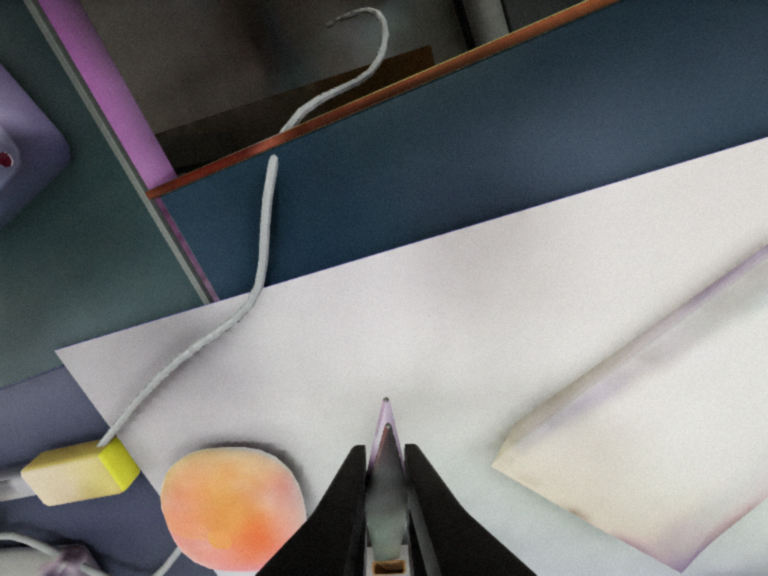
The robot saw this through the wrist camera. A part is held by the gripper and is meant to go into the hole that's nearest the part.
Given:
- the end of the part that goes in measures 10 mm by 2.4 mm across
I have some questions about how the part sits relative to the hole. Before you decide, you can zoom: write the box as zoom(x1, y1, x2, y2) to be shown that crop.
zoom(330, 476, 430, 576)
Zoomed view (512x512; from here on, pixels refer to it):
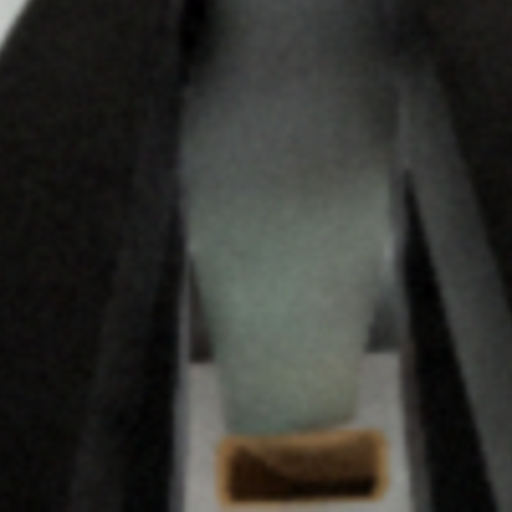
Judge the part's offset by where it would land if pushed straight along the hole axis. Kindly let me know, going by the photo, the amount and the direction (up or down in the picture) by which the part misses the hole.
Up, 3 mm
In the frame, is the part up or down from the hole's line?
It's up from the line in the frame.
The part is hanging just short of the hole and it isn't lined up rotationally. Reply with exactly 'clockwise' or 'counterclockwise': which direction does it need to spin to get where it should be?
clockwise
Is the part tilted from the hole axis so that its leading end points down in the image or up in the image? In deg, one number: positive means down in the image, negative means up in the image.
-1
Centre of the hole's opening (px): (301,468)
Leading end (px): (289,418)
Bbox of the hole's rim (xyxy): [226, 433, 377, 504]
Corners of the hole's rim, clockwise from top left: (227,440), (376,433), (377,497), (226,504)
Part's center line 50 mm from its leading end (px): (290,264)
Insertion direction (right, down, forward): [0.26, 0.65, 0.71]
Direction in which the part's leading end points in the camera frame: [0.00, 0.66, 0.75]
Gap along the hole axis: 3 mm
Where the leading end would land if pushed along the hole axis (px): (299,426)
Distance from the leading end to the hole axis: 3 mm
